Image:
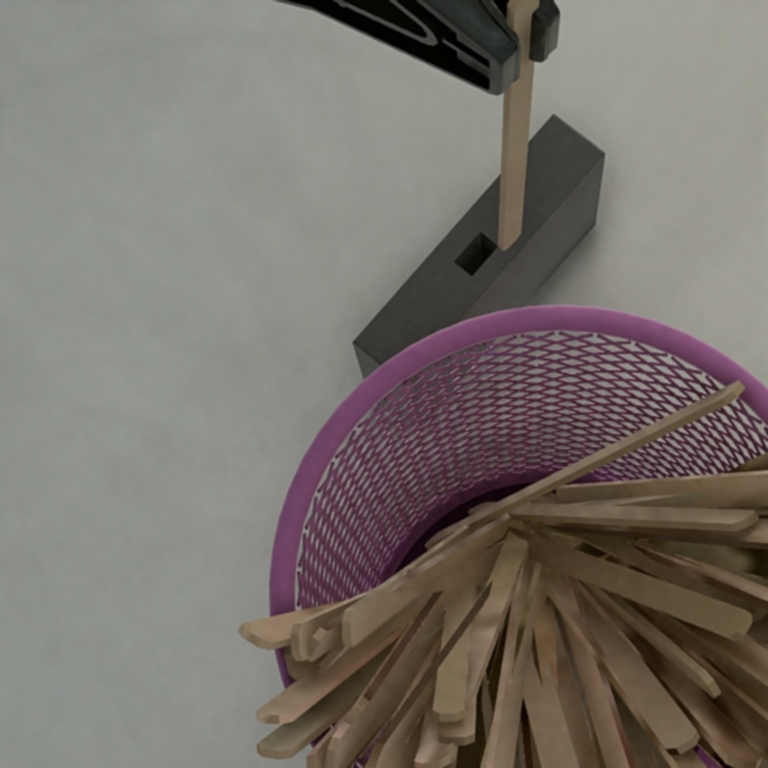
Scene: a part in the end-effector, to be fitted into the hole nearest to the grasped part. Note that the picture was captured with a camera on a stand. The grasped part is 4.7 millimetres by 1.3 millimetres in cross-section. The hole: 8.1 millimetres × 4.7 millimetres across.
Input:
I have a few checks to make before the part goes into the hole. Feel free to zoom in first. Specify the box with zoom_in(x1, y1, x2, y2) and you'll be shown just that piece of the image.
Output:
zoom_in(380, 140, 590, 350)
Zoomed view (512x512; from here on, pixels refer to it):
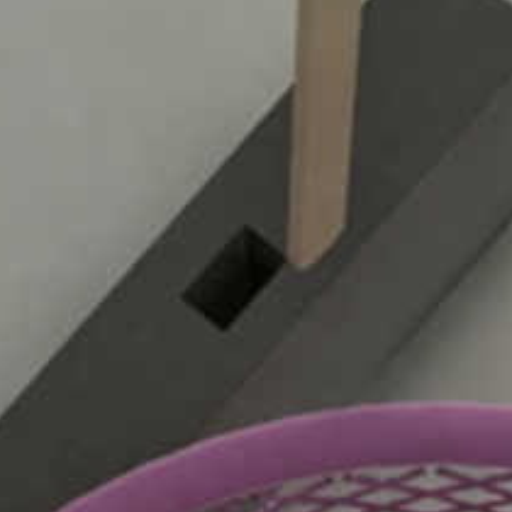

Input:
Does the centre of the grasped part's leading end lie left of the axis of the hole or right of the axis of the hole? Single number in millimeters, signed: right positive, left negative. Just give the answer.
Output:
6

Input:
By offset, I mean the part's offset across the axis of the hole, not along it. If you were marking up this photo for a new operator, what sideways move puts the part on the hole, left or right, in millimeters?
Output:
Left, 6 mm

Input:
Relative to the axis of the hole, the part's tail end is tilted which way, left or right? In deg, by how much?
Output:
1° right

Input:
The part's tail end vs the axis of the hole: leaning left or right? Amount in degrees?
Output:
1° right

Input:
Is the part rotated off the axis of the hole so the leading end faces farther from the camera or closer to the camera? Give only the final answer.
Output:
Farther

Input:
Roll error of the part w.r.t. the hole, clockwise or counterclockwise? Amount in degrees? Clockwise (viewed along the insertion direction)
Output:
4° clockwise

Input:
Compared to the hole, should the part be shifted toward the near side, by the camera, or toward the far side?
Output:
Toward the far side, 6 mm.

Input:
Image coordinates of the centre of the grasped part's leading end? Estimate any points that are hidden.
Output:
(315, 248)

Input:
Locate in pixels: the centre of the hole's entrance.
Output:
(234, 277)

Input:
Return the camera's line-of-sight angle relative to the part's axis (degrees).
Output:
17

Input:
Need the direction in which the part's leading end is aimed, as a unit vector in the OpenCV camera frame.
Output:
[0.05, 0.21, 0.98]

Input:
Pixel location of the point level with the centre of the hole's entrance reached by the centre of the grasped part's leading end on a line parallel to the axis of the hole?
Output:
(315, 346)

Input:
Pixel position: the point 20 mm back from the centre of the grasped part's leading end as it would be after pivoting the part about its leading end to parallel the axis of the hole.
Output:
(315, 157)
